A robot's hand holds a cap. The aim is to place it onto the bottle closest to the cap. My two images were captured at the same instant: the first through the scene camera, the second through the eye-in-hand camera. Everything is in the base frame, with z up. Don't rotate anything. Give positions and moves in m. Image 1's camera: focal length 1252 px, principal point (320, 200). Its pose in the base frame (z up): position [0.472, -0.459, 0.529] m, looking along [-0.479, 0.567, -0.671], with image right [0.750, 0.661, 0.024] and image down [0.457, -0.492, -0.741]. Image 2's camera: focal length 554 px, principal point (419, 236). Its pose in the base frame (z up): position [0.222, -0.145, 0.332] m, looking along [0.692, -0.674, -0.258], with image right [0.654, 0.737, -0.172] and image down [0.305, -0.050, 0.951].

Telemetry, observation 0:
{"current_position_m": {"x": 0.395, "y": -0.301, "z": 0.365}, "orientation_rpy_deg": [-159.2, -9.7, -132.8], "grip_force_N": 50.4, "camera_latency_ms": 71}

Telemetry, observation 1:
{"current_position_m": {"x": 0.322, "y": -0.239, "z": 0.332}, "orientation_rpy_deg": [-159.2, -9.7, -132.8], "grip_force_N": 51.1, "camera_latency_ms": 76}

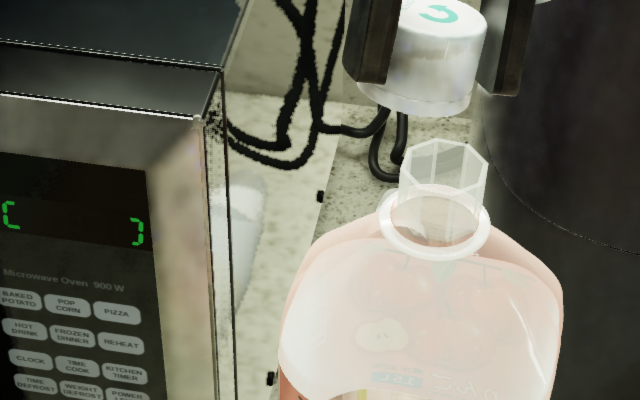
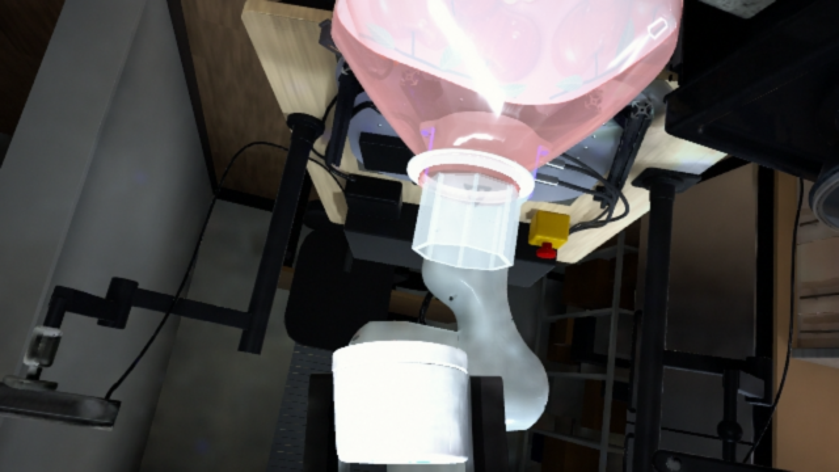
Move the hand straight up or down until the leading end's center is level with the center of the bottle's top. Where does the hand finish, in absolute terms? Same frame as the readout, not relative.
{"x": 0.322, "y": -0.239, "z": 0.306}
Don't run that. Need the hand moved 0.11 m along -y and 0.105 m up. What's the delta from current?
{"x": 0.000, "y": -0.110, "z": 0.105}
